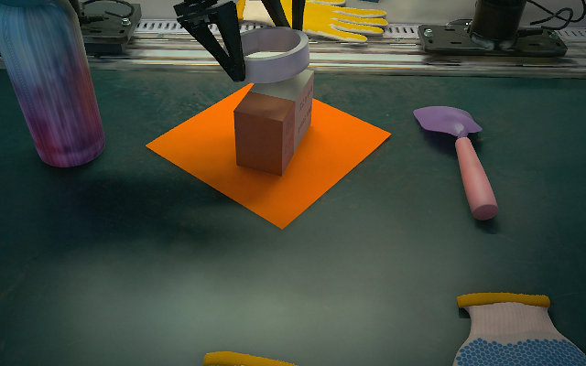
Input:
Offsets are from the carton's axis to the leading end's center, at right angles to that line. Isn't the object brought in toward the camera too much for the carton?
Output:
No

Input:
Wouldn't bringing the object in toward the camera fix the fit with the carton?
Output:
Yes

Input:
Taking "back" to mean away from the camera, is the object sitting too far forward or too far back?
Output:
too far back

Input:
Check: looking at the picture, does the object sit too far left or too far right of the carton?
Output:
Too far left

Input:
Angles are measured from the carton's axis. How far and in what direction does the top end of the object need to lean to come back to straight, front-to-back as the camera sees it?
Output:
5° toward the camera

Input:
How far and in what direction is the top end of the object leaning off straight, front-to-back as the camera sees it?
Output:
5° away from the camera

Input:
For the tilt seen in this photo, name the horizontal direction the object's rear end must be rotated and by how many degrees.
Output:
Right, 7°

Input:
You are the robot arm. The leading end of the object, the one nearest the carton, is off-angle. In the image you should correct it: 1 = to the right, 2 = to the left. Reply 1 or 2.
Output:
2
